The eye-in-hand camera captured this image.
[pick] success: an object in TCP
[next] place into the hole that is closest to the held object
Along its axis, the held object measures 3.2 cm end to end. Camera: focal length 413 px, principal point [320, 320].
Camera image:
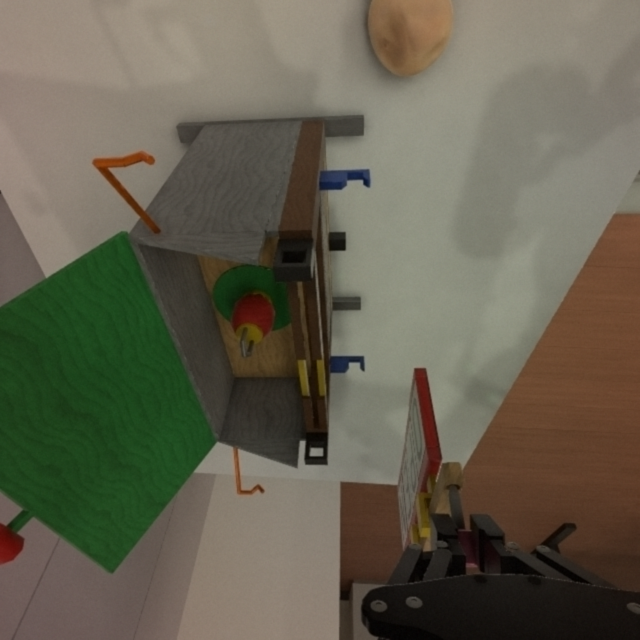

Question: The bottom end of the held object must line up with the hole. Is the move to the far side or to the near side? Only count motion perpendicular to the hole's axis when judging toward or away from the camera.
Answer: far side
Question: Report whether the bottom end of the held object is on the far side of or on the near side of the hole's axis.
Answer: near side
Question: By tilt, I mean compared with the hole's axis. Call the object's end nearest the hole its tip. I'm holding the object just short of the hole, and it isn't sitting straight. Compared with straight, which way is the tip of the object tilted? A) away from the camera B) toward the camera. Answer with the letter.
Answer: B
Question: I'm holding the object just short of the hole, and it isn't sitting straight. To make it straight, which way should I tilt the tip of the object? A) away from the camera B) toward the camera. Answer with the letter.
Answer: A
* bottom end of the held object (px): [452, 485]
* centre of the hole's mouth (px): [452, 487]
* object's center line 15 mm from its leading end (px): [458, 521]
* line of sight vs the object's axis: 78 deg
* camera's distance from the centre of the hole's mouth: 21.8 cm
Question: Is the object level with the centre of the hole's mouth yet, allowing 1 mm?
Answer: yes
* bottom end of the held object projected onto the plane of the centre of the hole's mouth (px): [452, 484]
